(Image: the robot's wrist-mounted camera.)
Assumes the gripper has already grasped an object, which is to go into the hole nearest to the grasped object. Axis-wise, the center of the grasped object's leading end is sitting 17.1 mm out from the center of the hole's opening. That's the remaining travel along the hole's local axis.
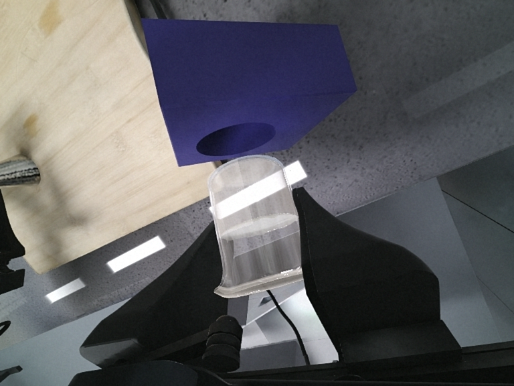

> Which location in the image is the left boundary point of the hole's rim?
[197, 151]
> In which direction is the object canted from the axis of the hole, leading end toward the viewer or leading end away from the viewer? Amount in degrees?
away, 14°
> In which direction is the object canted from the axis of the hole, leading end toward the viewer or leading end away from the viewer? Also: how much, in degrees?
away, 14°
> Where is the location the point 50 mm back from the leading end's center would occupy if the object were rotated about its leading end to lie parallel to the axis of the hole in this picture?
[266, 259]
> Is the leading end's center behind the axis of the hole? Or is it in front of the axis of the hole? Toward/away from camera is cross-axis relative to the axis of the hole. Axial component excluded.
behind
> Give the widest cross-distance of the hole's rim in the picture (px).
82 px
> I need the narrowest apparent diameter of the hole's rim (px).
29 px
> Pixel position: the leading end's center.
[245, 172]
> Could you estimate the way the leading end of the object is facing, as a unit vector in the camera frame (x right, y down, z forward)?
[-0.24, -0.91, 0.33]
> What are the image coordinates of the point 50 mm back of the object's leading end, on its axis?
[267, 261]
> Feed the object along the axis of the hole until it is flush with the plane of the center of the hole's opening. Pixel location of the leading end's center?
[238, 143]
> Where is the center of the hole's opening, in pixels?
[237, 141]
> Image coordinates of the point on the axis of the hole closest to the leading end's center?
[244, 170]
